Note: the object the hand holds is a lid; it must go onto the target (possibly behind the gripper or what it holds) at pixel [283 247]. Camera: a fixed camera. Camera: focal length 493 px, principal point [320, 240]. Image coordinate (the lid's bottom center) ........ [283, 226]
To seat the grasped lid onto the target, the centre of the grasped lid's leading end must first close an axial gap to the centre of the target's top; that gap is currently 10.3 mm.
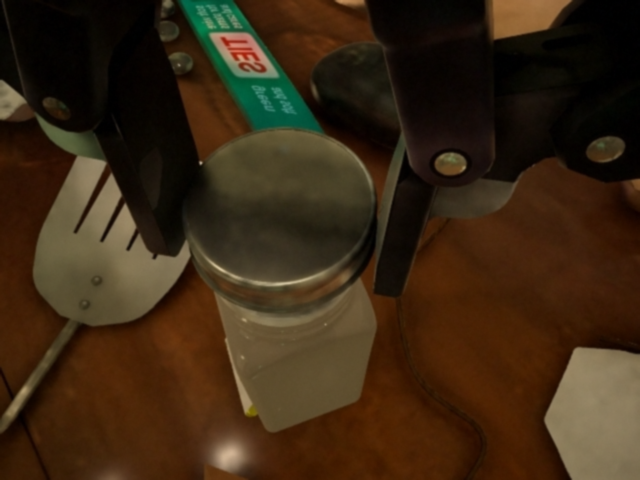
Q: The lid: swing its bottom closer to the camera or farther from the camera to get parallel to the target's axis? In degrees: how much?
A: closer, 2°
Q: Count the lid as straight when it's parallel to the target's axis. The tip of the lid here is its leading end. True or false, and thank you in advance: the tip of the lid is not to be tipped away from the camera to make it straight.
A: True
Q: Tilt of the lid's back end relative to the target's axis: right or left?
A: left
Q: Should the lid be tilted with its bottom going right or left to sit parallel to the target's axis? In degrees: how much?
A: left, 2°
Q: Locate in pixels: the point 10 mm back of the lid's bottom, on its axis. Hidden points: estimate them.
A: [279, 202]
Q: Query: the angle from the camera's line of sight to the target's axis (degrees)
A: 32°
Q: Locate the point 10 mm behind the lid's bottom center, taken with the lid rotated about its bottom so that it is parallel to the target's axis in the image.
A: [280, 200]
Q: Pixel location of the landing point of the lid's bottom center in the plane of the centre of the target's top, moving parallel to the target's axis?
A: [285, 248]
